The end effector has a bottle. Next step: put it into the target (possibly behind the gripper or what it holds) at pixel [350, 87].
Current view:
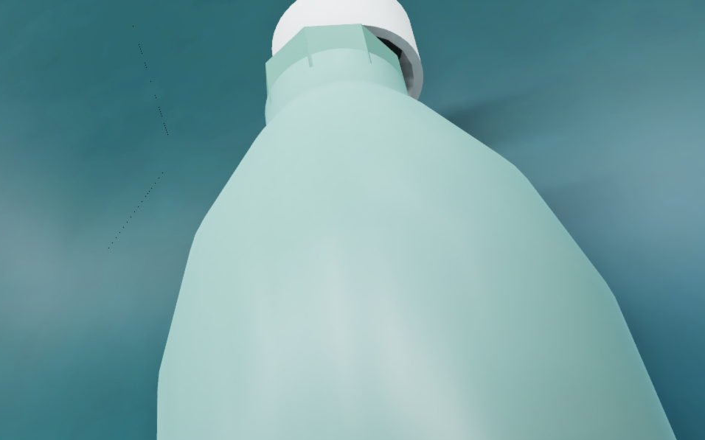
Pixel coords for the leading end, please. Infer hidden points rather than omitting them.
x=331, y=81

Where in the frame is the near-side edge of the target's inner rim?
x=341, y=34

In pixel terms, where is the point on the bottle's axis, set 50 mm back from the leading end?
x=373, y=300

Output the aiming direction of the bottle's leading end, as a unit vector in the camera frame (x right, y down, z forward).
[-0.11, -0.78, 0.61]

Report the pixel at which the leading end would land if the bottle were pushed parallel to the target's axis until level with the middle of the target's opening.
x=322, y=30

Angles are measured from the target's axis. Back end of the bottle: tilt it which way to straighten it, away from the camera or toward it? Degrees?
Away from the camera, 2.4°

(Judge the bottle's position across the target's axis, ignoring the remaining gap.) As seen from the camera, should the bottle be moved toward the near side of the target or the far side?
far

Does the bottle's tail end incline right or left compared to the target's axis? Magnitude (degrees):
Right, 0.9°

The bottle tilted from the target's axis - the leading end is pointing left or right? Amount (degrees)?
Left, 0.9°

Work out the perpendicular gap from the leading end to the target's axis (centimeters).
1.5 cm
